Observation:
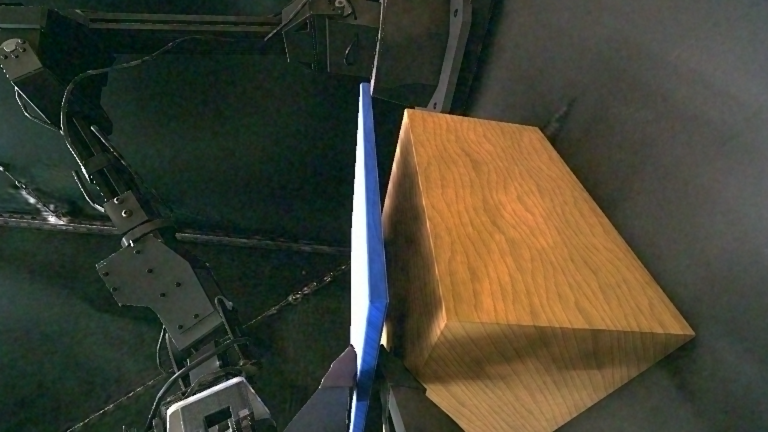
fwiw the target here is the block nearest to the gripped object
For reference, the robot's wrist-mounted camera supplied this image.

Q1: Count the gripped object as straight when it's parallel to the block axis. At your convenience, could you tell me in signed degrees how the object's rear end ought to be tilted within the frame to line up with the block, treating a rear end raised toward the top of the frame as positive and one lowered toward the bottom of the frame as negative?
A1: +3°

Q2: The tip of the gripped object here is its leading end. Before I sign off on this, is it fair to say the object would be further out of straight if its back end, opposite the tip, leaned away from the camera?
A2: Yes

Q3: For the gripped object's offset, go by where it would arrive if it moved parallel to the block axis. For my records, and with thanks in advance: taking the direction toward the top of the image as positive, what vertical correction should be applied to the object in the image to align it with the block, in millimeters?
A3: -6.1 mm

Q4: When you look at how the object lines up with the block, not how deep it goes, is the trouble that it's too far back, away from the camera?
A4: No

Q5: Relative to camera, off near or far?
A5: Near

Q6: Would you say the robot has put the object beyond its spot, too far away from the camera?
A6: No
